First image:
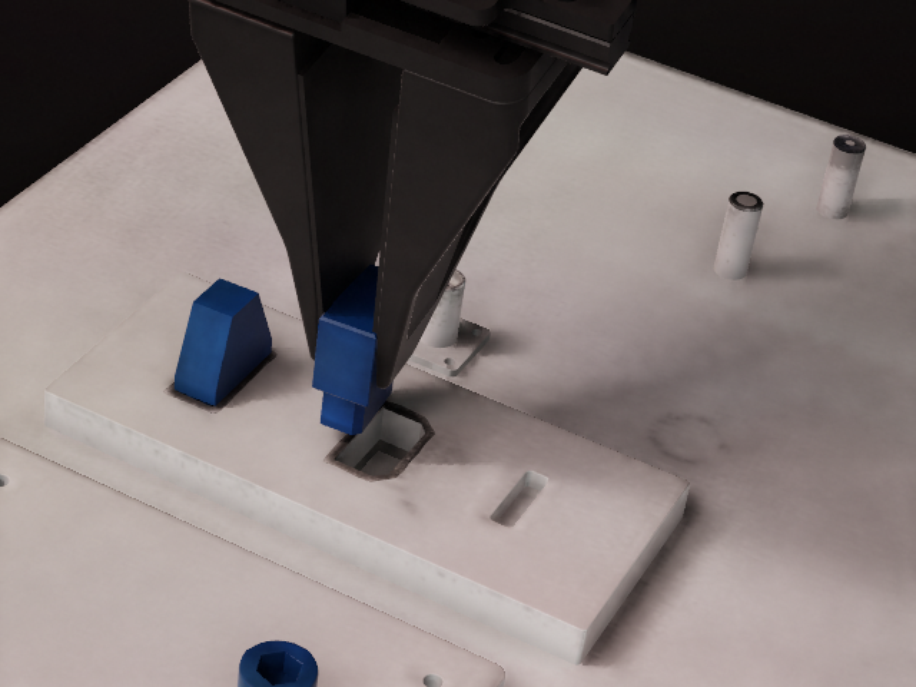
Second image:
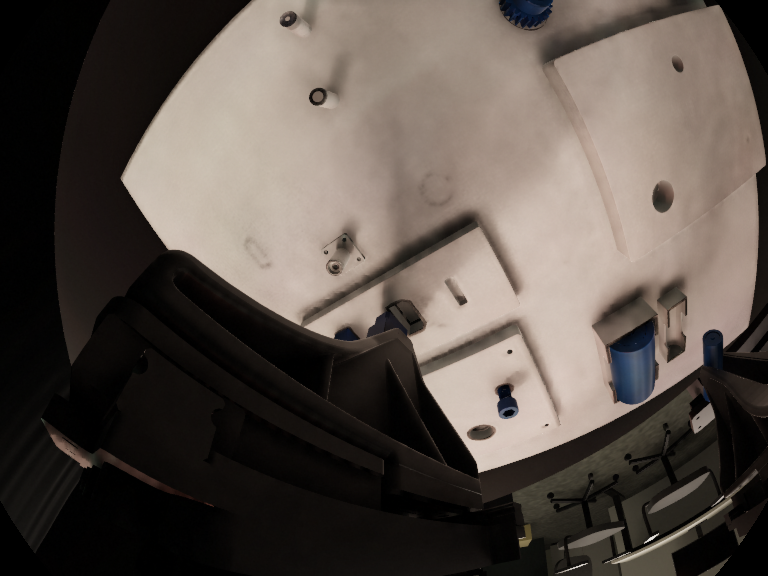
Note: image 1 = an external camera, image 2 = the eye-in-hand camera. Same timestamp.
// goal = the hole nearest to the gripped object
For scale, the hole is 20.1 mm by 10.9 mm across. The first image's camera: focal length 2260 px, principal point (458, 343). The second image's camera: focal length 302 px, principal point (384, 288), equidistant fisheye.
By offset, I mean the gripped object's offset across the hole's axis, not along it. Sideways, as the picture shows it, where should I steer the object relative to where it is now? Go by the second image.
Further right
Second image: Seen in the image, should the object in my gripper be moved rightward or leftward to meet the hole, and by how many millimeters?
Rightward, 7.2 mm
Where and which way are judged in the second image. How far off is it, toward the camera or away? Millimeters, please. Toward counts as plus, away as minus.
-3.0 mm
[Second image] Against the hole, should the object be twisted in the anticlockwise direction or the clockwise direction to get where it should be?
clockwise
